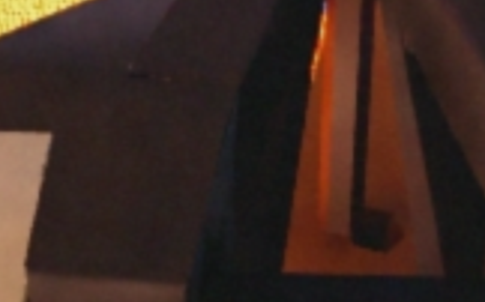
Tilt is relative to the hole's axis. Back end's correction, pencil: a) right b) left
a

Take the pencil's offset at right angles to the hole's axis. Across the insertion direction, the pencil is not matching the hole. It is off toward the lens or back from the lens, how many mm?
Toward the lens, 2.8 mm.

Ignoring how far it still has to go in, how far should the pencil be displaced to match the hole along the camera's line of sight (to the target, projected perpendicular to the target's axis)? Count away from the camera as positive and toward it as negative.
+2.8 mm

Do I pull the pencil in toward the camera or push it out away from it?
Push it out away from the camera, 2.8 mm.

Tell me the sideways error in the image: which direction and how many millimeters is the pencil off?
Left, 5.3 mm

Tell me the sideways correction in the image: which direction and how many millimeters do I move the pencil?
Right, 5.3 mm
